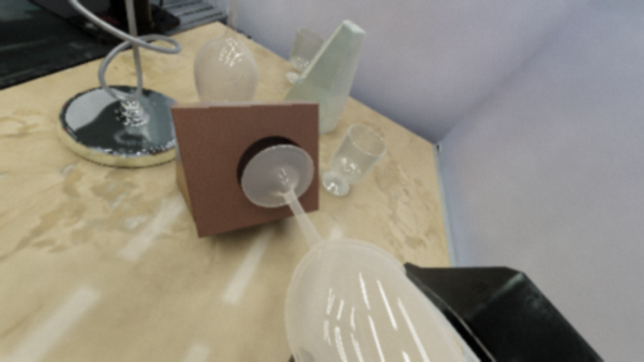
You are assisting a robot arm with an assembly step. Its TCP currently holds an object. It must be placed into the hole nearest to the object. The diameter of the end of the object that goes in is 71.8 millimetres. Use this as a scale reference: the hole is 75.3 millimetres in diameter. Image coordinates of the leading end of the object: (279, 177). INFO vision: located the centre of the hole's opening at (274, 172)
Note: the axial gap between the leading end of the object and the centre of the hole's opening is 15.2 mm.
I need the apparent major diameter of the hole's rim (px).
73 px
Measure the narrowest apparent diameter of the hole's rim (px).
67 px
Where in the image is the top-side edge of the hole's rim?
(272, 136)
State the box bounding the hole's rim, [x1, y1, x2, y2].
[237, 136, 308, 205]
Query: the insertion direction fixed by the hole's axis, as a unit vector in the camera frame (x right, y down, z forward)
[-0.45, -0.33, 0.83]
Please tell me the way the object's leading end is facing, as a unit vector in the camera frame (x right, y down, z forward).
[-0.43, -0.56, 0.71]
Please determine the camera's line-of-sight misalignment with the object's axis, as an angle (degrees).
38.6 degrees
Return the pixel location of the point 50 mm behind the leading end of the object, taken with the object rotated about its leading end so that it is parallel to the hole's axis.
(298, 196)
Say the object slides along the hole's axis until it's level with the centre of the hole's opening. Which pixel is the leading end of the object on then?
(274, 172)
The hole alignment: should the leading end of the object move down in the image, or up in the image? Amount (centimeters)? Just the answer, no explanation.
0.0 cm
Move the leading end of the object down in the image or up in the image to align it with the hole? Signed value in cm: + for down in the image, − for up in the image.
0.0
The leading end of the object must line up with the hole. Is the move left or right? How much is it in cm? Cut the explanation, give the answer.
0.0 cm
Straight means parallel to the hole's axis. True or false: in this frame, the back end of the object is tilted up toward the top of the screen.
False
